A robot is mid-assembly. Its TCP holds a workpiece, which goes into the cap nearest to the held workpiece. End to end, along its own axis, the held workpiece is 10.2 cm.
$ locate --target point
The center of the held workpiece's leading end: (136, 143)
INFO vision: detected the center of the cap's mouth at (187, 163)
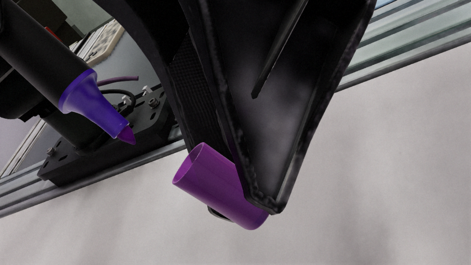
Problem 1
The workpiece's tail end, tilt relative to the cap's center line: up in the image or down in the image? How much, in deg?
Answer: up, 8°
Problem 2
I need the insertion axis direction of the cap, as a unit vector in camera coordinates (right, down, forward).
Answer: [0.81, 0.56, 0.17]
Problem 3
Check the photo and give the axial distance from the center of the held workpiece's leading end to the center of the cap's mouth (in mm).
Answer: 17.9 mm
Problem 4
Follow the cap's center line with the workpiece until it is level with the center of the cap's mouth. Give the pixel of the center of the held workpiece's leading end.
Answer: (177, 170)
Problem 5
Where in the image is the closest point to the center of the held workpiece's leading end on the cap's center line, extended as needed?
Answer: (142, 133)
